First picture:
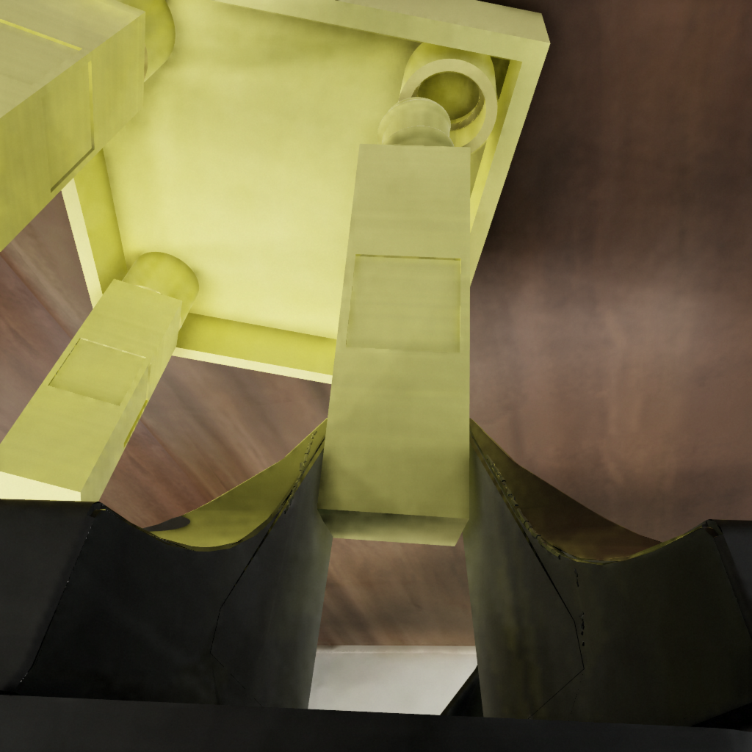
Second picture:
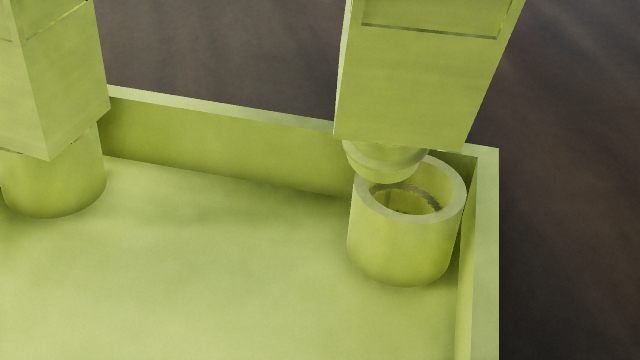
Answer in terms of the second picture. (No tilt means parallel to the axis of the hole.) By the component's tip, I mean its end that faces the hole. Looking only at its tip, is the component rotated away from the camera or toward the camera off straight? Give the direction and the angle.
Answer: Away from the camera, 18°
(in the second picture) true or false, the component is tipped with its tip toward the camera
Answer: false
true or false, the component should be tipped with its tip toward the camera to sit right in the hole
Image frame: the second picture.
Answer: true
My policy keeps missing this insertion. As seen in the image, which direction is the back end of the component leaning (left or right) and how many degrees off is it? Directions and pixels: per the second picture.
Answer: Right, 4 degrees
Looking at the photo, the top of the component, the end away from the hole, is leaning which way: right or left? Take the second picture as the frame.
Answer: right
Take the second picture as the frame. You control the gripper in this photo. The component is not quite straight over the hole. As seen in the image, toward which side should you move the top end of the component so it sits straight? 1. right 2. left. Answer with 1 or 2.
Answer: 2
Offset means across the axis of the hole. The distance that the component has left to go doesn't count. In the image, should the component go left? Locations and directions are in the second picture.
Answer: No
